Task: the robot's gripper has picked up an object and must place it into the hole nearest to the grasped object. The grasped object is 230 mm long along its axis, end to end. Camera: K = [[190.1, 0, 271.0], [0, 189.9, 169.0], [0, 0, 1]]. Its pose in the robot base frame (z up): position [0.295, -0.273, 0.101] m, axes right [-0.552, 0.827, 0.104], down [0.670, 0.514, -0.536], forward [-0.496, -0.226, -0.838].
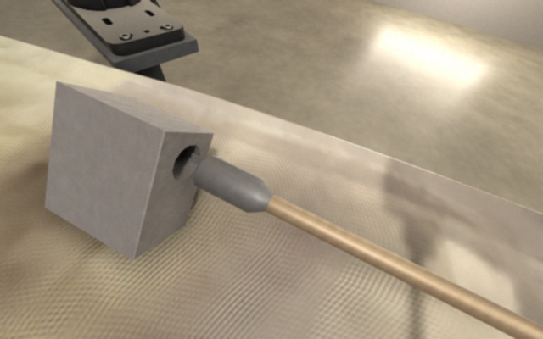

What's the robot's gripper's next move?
It's lined up and straight, so push it straight in.

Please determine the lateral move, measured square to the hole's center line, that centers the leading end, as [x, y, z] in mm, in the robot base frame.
[0.2, 0.0, 0.0]

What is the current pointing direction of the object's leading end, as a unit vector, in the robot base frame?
[0.14, -0.99, 0.00]

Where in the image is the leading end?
[205, 171]

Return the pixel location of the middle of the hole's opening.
[187, 163]

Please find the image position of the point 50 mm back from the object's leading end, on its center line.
[326, 231]

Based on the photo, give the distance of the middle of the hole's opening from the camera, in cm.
8.2 cm

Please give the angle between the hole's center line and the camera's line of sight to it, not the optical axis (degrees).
59 deg

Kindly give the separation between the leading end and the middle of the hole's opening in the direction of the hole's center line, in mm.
8.4 mm

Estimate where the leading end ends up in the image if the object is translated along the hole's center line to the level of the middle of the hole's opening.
[188, 162]
